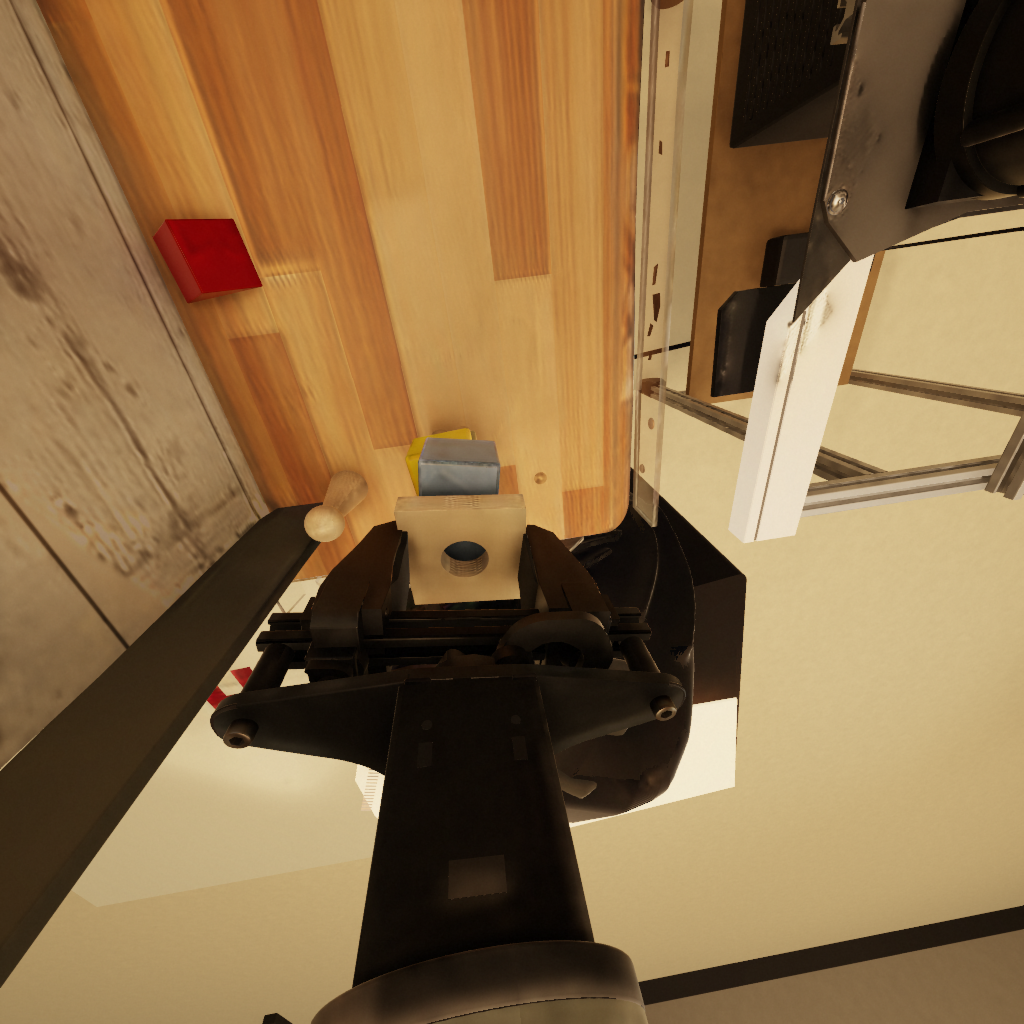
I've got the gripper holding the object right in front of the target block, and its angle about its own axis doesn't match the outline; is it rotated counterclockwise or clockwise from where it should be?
It's rotated 6° counterclockwise from where it should be.
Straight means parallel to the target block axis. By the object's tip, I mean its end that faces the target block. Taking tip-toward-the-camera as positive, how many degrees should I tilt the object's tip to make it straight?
-7 degrees
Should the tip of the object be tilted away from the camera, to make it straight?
Yes
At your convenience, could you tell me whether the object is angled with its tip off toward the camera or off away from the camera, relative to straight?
Toward
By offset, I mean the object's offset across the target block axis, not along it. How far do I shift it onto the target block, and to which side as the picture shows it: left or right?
3.1 mm to the left
